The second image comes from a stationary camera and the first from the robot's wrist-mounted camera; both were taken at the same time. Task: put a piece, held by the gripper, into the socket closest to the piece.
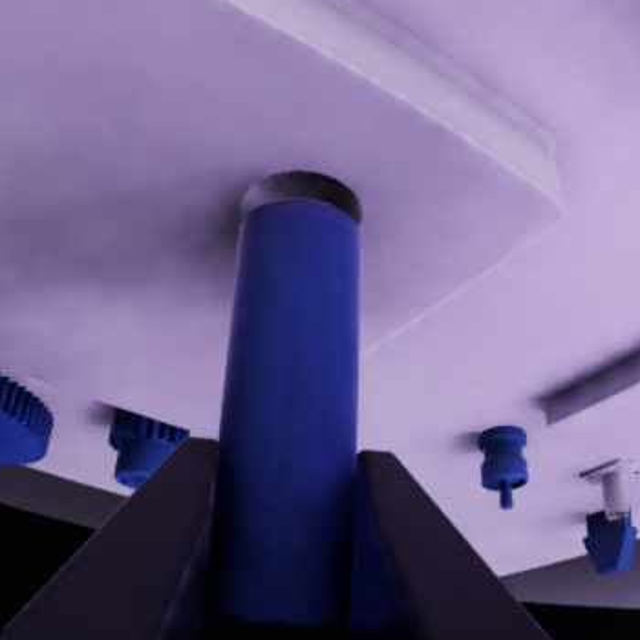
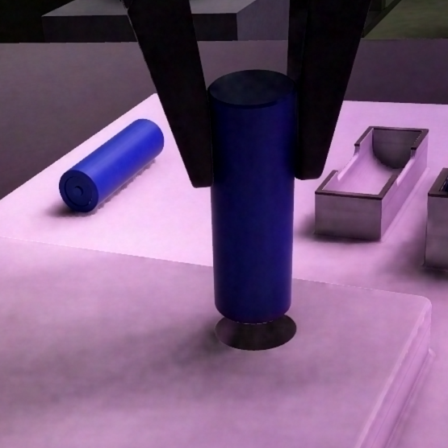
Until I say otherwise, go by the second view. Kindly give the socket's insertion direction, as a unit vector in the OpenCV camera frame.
[0.14, 0.87, 0.47]

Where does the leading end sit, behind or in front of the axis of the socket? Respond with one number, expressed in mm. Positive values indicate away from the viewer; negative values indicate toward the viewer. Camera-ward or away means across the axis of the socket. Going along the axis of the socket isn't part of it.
+2

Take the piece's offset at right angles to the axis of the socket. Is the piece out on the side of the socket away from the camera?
Yes

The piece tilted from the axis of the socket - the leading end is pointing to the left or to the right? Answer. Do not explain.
left

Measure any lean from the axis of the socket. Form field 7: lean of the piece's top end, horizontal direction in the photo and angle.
Right, 2°

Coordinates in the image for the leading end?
(252, 302)

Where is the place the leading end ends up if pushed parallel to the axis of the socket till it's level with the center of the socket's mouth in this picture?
(253, 322)

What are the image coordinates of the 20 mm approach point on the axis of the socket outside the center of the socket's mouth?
(251, 244)

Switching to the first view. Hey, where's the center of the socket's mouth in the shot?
(301, 214)

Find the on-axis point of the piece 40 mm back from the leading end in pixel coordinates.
(280, 539)

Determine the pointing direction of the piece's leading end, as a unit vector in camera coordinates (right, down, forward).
[0.08, -0.89, 0.44]

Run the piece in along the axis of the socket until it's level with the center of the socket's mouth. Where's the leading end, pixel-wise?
(302, 203)

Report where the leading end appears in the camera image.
(300, 231)

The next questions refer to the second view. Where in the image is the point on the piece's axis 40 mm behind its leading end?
(250, 133)

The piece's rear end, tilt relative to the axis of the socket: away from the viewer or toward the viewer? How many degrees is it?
toward, 8°

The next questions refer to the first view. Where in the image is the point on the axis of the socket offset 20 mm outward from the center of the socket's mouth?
(292, 335)

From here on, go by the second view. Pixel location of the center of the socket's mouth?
(255, 328)

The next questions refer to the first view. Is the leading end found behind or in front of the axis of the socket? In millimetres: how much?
in front, 2 mm

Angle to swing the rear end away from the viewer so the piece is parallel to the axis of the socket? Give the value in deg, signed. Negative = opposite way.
-8

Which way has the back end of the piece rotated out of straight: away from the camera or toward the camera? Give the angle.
Away from the camera, 8°
